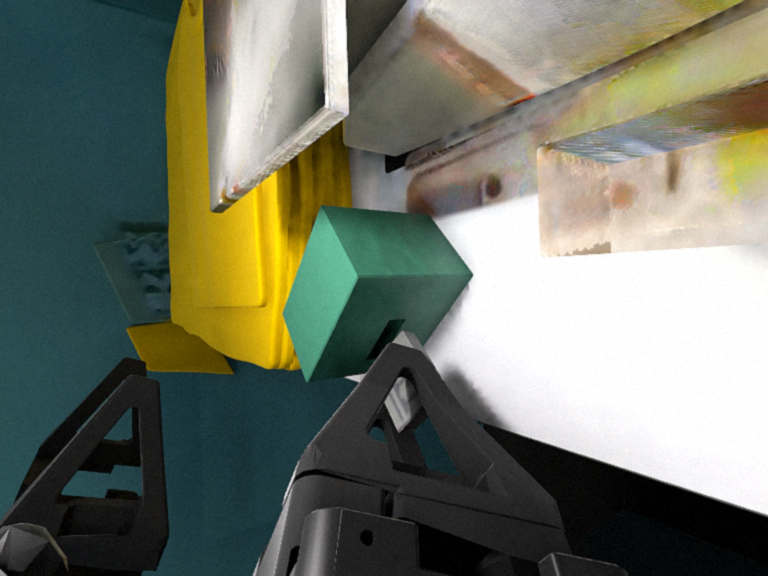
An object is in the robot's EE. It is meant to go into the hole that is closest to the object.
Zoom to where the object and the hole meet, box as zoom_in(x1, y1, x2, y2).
zoom_in(290, 260, 470, 440)
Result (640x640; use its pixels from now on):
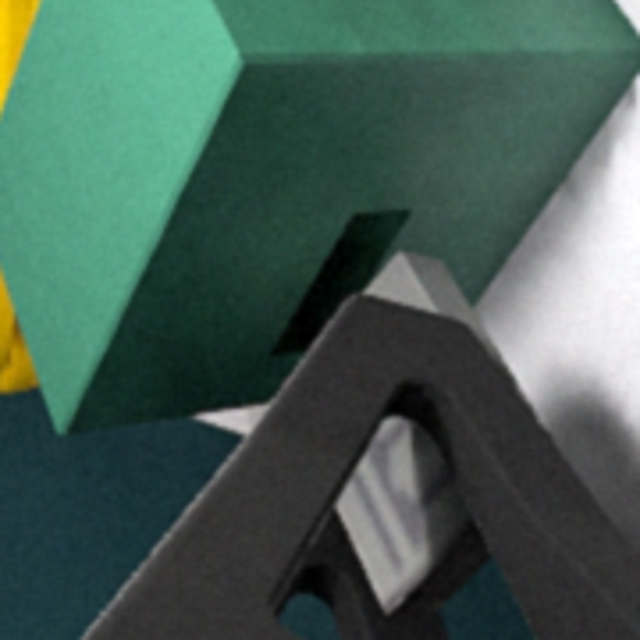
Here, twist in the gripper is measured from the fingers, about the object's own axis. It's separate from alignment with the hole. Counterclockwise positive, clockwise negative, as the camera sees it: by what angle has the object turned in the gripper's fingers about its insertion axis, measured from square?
-15.9°
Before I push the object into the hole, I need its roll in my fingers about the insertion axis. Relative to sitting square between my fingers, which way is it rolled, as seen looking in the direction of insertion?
Clockwise
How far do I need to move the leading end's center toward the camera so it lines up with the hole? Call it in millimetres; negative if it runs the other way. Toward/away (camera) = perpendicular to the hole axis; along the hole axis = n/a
2.8
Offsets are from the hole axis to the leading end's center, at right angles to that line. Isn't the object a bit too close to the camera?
No
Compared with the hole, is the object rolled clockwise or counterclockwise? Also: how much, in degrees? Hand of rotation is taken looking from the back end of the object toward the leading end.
clockwise, 15.6°
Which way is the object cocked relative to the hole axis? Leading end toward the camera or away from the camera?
away
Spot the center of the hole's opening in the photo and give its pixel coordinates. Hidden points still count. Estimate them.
(338, 285)
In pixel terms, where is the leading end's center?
(358, 323)
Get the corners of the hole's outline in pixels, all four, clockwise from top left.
(353, 213), (413, 208), (325, 349), (268, 356)
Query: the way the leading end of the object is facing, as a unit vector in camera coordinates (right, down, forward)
[-0.37, -0.66, 0.66]
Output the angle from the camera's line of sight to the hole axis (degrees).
61.1°
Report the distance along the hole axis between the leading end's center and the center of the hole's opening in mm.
4.4 mm
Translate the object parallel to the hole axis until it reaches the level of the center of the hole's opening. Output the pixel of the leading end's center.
(344, 294)
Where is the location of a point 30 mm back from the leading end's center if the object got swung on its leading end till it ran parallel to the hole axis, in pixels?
(468, 538)
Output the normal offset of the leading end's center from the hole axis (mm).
2.8 mm
